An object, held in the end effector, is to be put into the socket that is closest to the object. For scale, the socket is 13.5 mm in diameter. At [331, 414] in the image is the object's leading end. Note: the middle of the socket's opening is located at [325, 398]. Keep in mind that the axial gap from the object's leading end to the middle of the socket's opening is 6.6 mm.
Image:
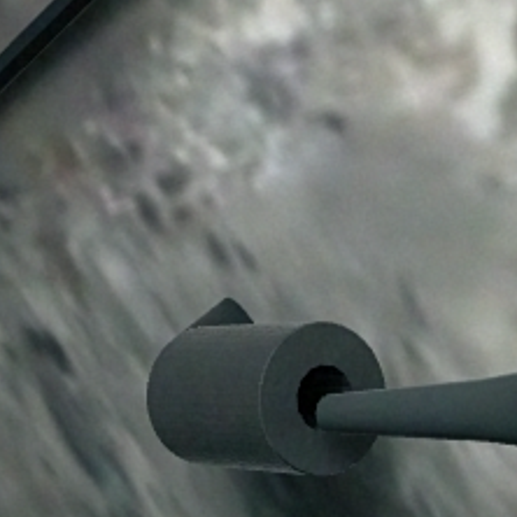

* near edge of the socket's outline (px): [296, 397]
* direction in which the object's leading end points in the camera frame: [-0.68, 0.06, 0.73]
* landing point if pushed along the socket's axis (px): [311, 413]

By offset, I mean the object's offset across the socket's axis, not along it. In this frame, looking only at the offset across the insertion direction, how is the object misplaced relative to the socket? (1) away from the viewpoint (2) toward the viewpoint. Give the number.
2

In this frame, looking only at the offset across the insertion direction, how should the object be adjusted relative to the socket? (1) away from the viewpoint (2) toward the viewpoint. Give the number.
1

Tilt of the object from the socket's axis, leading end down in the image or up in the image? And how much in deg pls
down, 2°

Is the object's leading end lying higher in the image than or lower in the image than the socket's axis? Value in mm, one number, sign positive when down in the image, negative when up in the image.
3.0

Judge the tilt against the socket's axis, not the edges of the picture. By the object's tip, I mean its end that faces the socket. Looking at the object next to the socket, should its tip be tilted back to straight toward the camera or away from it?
Its tip should be tilted back away from the camera.
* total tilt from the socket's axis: 5°
